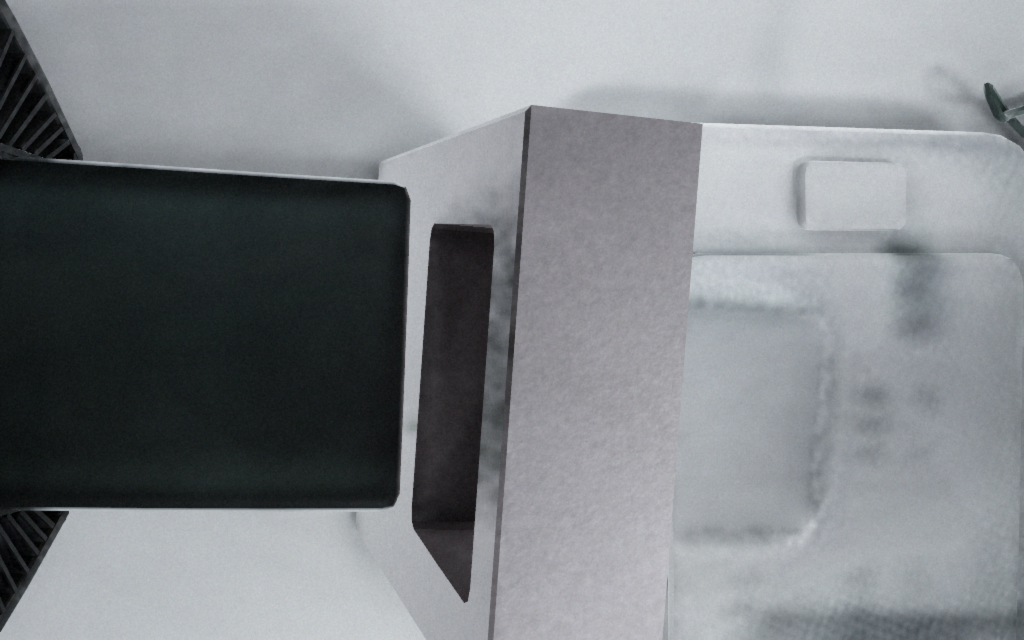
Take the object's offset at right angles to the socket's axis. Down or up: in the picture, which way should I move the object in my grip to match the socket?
down
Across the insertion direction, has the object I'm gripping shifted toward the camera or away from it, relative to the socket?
It has shifted away from the camera.
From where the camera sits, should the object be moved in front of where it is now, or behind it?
in front
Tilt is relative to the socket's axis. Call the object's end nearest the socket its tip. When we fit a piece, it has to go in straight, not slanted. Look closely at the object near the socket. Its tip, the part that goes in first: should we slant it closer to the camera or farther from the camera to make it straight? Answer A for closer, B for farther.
B
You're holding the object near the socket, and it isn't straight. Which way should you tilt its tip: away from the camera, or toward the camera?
away
